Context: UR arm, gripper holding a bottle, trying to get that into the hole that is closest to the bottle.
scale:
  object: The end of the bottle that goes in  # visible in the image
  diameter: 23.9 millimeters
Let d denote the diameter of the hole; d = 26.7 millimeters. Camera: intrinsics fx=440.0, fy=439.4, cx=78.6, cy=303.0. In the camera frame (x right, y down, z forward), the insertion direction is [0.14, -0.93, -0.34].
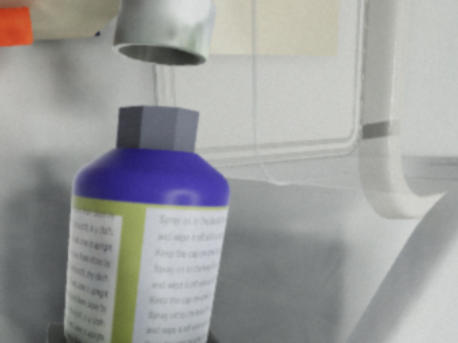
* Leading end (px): (158, 111)
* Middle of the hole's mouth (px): (158, 55)
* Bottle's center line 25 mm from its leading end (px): (149, 194)
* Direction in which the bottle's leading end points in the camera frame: [0.06, -0.95, -0.30]

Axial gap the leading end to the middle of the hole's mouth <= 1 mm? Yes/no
No
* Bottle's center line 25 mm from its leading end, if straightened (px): (142, 193)
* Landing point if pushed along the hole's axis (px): (170, 46)

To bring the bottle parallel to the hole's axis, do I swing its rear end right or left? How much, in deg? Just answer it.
4.7° left

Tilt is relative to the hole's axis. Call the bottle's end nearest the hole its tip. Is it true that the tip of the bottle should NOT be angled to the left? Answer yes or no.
yes

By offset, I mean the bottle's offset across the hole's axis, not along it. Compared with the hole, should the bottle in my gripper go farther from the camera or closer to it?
It should go farther from the camera.
